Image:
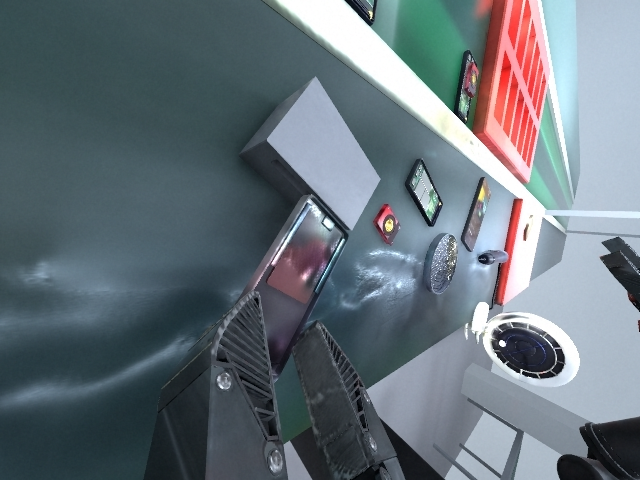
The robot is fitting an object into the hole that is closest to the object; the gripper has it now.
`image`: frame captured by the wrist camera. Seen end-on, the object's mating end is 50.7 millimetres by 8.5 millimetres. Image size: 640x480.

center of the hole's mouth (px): x=300, y=188
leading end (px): x=329, y=215
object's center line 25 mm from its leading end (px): x=312, y=245
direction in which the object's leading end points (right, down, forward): [0.47, -0.84, 0.27]
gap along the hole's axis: 6.4 mm
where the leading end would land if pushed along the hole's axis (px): x=333, y=208
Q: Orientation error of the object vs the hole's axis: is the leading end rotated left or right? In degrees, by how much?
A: 1 deg left
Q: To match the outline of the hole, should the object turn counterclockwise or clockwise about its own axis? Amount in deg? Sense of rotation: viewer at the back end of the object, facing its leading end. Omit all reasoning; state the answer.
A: 2 deg counterclockwise
